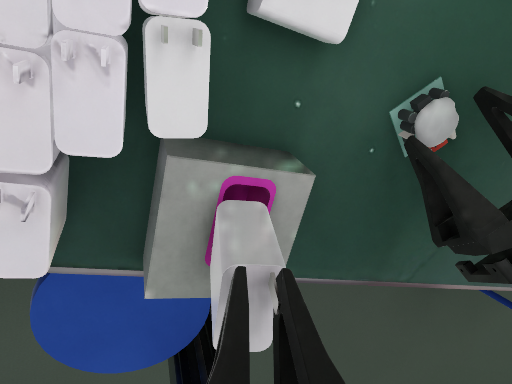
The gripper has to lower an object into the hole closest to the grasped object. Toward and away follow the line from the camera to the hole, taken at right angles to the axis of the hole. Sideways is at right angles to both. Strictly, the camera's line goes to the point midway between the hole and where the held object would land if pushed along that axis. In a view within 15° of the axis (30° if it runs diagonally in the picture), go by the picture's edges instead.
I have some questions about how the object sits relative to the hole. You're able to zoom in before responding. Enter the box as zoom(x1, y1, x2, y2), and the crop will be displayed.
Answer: zoom(150, 144, 390, 384)
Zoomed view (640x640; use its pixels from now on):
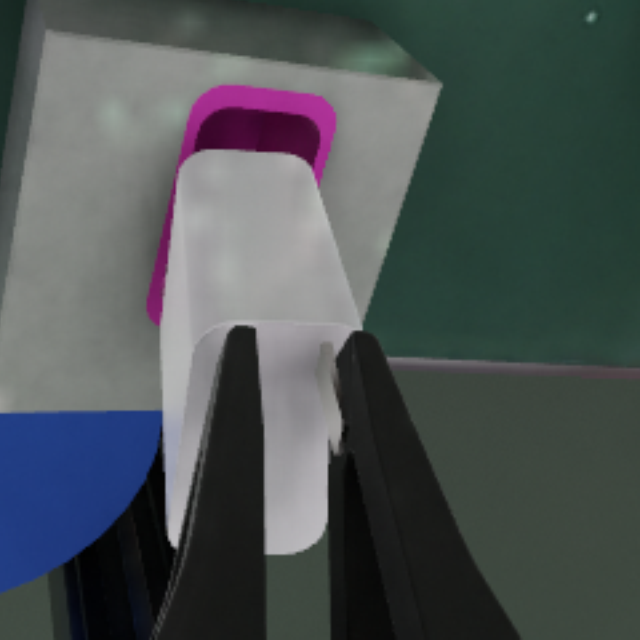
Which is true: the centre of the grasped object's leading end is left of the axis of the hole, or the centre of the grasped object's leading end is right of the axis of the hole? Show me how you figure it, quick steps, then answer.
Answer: Leading end at (234, 257), hole at (239, 216)
Gap along the axis ≈ 14.1 mm
Pushed straight in, it lands at (218, 222)
Its miss has a component of 21.9 px left
Scale that way ≈ 4.58 px/mm
Offset = 21.9 / 4.58 = 4.8 mm
So: Left
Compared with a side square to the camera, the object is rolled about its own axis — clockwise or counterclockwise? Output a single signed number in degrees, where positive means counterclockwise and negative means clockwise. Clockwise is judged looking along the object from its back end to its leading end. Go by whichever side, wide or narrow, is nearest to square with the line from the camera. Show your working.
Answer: Across its leading end, its midline runs from (168, 254) to (298, 260)
Square to the camera, that would run from (169, 268) to (299, 247)
So it's rolled about 14° clockwise
So: -14
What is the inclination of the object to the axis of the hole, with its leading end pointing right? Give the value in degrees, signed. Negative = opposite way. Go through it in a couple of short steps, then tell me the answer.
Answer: Leading end at (234, 257)
50 mm back along its center line: (263, 444)
If it were straight, that would be at (313, 428)
The difference has a component of 52.1 px left
At about 6.33 px/mm, that's 52.1 / 6.33 = 8.2 mm
Its back end leans asin(8.2 / 50) = 9° that way, so its leading end points right
So: 9
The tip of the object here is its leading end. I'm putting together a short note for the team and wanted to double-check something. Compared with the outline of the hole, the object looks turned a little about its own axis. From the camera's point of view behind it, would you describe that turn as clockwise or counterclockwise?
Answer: Counterclockwise
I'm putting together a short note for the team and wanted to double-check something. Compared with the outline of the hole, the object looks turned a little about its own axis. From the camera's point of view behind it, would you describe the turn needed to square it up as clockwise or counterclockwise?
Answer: Clockwise
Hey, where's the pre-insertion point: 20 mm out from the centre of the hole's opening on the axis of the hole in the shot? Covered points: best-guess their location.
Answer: (265, 267)
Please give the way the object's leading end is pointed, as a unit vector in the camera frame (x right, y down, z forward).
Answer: [-0.14, -0.47, 0.87]
